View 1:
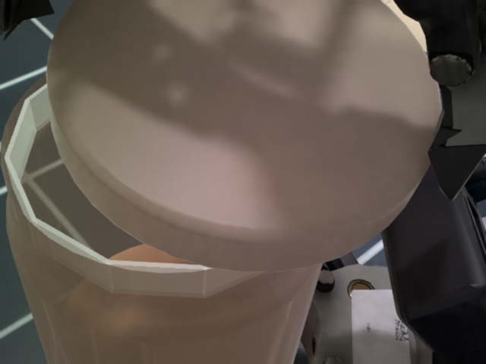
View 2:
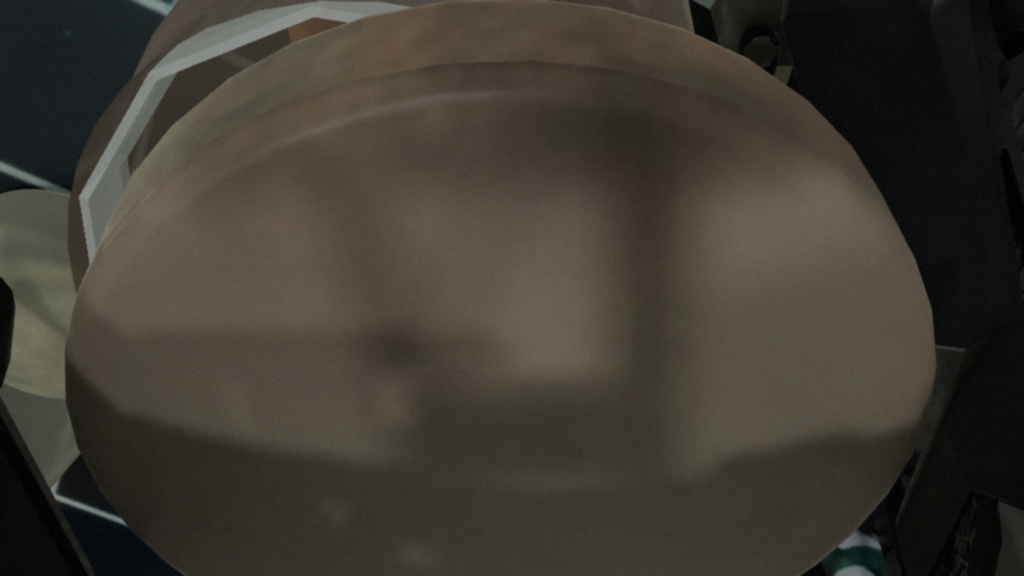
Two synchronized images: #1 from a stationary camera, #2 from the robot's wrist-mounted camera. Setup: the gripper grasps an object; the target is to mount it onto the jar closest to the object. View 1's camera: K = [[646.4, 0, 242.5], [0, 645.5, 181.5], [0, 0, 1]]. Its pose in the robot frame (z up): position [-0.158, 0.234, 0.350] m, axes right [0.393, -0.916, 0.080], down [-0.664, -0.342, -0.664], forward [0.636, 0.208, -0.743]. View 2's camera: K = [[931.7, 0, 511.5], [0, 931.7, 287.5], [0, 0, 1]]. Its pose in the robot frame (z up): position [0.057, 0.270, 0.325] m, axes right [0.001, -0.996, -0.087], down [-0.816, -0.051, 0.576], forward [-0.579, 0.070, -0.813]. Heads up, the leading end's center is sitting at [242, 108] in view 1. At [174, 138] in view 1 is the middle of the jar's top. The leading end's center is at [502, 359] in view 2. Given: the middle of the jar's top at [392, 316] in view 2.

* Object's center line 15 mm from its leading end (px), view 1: [251, 72]
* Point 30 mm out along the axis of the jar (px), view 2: [349, 452]
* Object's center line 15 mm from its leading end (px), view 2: [505, 442]
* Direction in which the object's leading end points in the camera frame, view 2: [-0.03, -0.65, 0.76]
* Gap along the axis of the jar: 16 mm
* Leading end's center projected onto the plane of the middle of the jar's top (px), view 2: [512, 292]
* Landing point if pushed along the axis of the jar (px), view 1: [238, 146]

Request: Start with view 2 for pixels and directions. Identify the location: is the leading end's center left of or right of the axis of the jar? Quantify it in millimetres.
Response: Right, 17 mm

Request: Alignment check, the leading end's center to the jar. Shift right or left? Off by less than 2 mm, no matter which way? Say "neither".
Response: Left

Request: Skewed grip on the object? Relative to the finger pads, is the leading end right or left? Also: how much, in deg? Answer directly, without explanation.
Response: 0 deg

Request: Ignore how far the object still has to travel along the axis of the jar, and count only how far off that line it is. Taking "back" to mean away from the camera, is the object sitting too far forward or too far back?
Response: too far forward

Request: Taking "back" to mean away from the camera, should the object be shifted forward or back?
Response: back

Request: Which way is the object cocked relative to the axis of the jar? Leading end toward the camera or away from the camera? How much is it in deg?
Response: Toward, 4 deg

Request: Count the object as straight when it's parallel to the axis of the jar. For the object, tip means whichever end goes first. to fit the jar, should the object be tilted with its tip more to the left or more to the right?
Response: right

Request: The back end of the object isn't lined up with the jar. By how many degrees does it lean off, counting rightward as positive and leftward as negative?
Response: +8°

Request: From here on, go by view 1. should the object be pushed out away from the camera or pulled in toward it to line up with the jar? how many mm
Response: pushed out away from the camera, 2 mm

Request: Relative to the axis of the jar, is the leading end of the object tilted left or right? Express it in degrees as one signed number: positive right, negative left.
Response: -4

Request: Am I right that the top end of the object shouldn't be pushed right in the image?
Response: Yes
